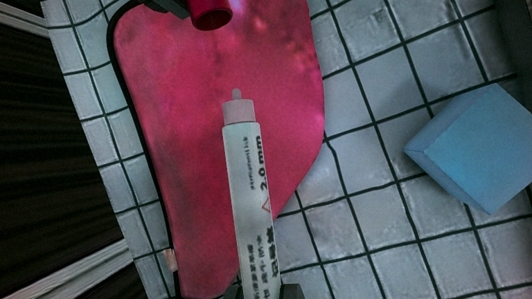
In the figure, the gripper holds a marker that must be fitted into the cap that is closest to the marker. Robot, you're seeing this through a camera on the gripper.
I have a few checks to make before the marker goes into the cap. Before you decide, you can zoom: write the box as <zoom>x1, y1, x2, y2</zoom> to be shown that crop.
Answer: <zoom>90, 0, 380, 290</zoom>
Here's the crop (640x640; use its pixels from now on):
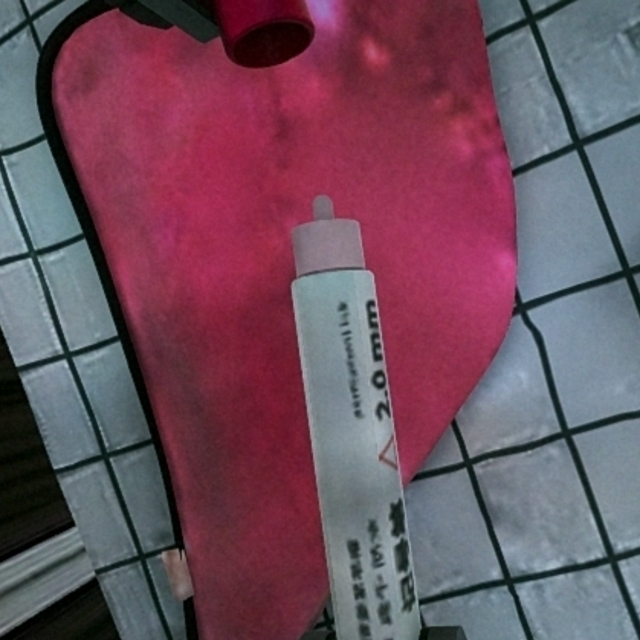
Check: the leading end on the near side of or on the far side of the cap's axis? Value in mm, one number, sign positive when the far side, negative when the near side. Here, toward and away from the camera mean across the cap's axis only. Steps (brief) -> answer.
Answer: Leading end at (321, 195), cap at (272, 45)
Gap along the axis ≈ 26.7 mm
Pushed straight in, it lands at (276, 57)
Its miss has a component of 12.5 px to the far side
Scale that way ≈ 2.78 px/mm
Offset = 12.5 / 2.78 = 4.5 mm
Answer: 4.5
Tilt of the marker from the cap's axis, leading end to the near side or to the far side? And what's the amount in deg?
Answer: 2 degrees to the far side
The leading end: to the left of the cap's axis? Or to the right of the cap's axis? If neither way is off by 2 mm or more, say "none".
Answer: none
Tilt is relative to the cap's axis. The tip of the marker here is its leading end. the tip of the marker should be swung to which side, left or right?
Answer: left
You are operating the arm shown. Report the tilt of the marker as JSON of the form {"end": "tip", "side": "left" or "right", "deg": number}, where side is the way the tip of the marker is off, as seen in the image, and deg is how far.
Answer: {"end": "tip", "side": "right", "deg": 10}
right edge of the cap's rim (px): (309, 33)
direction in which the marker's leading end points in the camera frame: [-0.14, -0.99, 0.04]
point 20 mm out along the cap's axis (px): (307, 153)
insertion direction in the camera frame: [-0.31, -0.95, 0.01]
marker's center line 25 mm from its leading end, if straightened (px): (363, 324)
